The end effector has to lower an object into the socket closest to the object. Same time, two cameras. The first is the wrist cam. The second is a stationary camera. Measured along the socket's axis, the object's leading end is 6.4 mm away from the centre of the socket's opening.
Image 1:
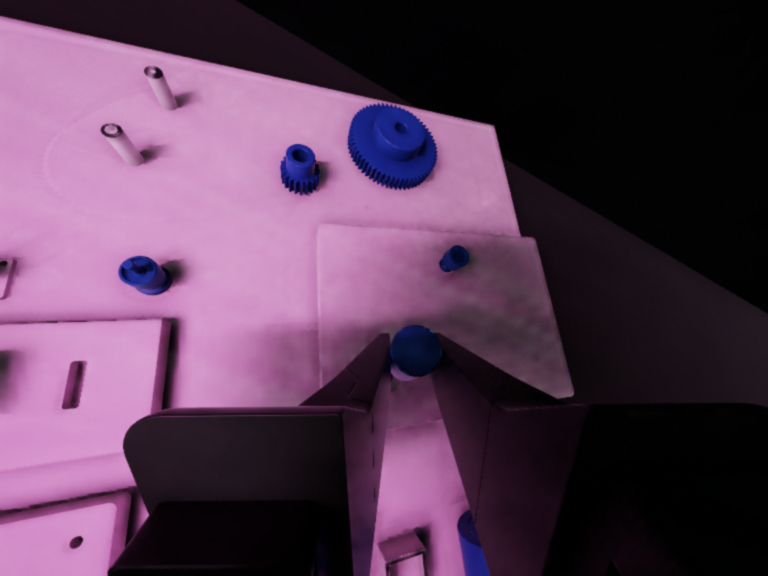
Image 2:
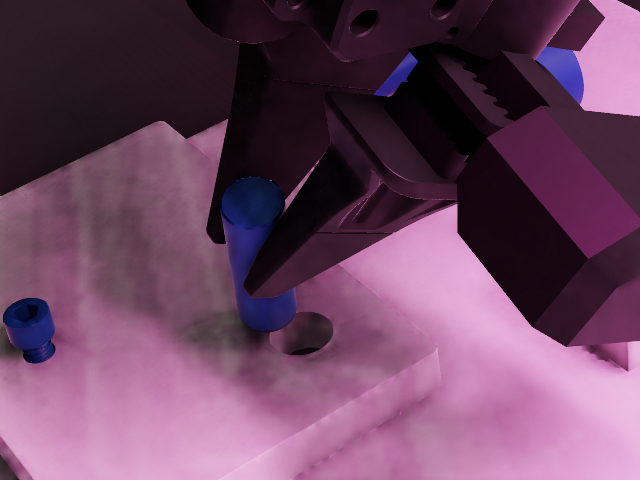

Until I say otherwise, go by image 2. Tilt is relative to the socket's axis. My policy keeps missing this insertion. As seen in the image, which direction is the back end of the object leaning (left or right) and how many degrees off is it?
Right, 2 degrees
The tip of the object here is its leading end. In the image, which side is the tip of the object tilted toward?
Left
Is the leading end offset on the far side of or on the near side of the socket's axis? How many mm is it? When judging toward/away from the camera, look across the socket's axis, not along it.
far side, 5.4 mm
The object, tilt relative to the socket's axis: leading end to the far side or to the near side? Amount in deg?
far side, 18 degrees
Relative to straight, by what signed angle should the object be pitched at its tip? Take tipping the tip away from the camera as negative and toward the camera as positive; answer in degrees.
+18°
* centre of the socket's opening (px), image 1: (385, 374)
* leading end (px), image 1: (404, 363)
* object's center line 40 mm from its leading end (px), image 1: (413, 353)
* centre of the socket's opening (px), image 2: (301, 332)
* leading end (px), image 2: (267, 307)
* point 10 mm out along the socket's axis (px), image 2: (296, 305)
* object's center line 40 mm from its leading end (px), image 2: (255, 223)
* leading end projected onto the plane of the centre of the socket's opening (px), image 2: (271, 325)
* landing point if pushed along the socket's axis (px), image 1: (400, 363)
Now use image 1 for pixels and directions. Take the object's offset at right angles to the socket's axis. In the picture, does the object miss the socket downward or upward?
It misses upward in the picture.
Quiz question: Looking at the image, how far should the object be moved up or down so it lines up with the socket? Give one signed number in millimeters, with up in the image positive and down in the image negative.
-5.4 mm
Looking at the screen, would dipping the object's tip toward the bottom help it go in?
No
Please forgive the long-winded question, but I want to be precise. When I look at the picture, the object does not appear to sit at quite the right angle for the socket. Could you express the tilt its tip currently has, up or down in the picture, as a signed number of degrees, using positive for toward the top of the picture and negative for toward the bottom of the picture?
-4°
